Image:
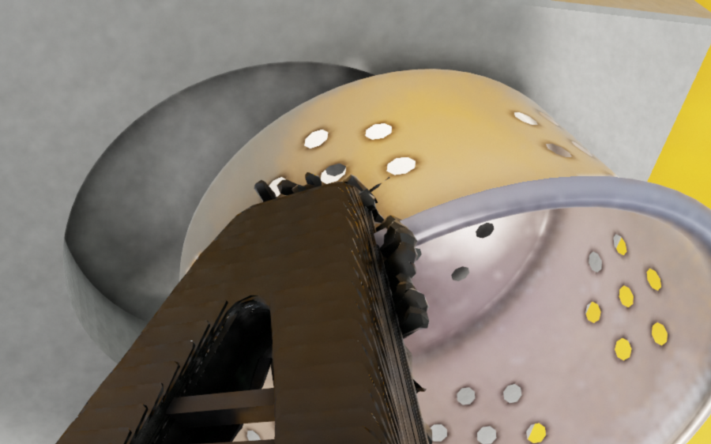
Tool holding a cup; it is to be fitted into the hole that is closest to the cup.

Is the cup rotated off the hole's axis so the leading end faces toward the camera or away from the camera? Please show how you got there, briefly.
If it were straight, the cup would be seen about 41° from end-on
It's seen about 46° from end-on
Its back end leans 46 - 41 = 5° away from the camera, so its leading end points toward the camera
So: Toward
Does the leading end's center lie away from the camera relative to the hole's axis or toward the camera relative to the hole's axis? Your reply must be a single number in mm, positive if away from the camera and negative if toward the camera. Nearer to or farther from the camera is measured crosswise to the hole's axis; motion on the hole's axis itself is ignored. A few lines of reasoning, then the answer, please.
Leading end at [378, 241], hole at [276, 250]
Gap along the axis ≈ 8.6 mm
Pushed straight in, it lands at [361, 208]
Its miss has a component of 3.9 px toward the camera
Scale that way ≈ 5.05 px/mm
Offset = 3.9 / 5.05 = 0.8 mm
So: -0.8
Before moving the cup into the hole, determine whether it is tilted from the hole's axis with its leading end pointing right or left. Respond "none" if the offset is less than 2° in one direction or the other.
none
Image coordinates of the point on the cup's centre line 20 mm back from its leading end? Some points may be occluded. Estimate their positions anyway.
[428, 337]
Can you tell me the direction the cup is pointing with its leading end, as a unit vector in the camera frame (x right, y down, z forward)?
[-0.29, -0.65, 0.70]
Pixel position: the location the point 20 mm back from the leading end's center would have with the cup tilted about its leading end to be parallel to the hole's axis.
[425, 330]
